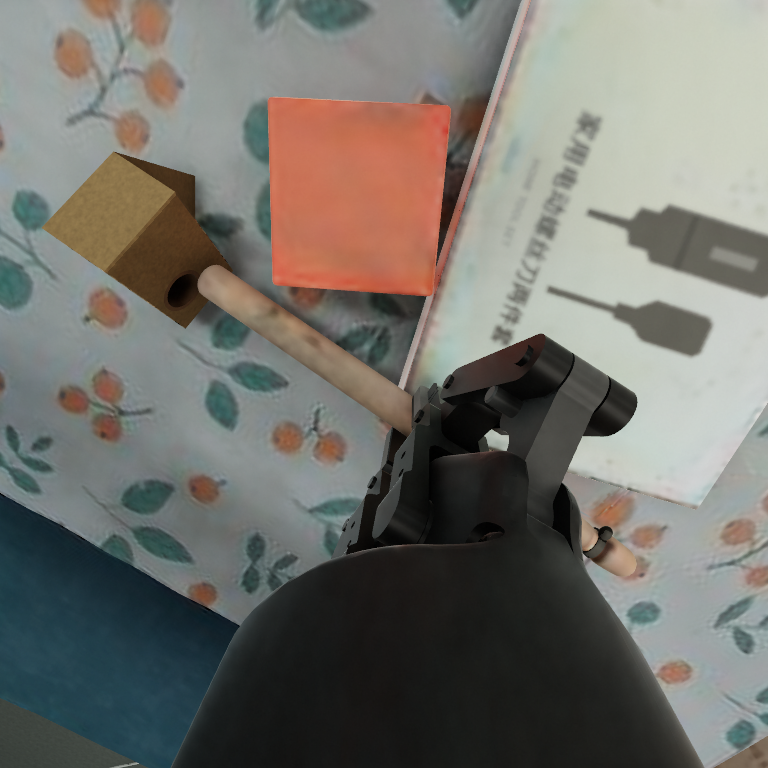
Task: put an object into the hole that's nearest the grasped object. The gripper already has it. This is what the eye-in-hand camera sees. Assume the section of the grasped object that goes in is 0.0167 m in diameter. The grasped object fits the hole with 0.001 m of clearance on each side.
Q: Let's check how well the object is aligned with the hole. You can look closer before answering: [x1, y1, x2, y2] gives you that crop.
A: [130, 160, 320, 350]
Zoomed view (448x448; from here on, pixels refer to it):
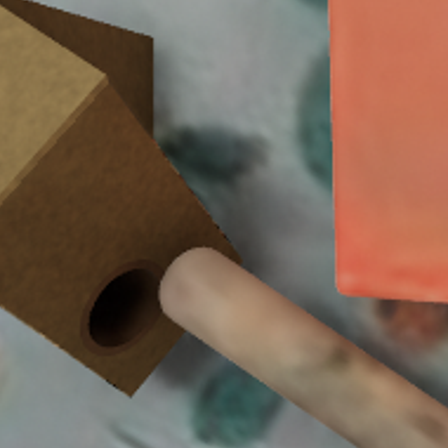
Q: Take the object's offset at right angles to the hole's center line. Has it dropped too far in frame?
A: No
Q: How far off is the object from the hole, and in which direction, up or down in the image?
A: 12 mm up
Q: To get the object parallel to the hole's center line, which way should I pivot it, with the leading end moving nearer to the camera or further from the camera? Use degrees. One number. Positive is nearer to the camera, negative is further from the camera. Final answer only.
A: -1
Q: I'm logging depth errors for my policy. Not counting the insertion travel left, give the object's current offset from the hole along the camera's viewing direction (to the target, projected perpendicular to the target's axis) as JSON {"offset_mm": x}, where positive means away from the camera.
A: {"offset_mm": -3}
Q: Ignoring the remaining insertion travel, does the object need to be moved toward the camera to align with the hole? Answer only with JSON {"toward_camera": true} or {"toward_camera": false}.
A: {"toward_camera": false}
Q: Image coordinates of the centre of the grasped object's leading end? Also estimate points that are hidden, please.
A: (178, 273)
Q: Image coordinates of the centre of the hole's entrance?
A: (125, 308)
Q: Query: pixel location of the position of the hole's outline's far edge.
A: (148, 322)
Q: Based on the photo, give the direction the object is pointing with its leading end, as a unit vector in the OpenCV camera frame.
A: [-0.82, -0.56, 0.07]
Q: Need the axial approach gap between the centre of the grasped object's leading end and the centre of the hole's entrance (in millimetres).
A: 7
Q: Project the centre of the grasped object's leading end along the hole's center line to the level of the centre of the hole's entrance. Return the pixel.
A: (152, 256)
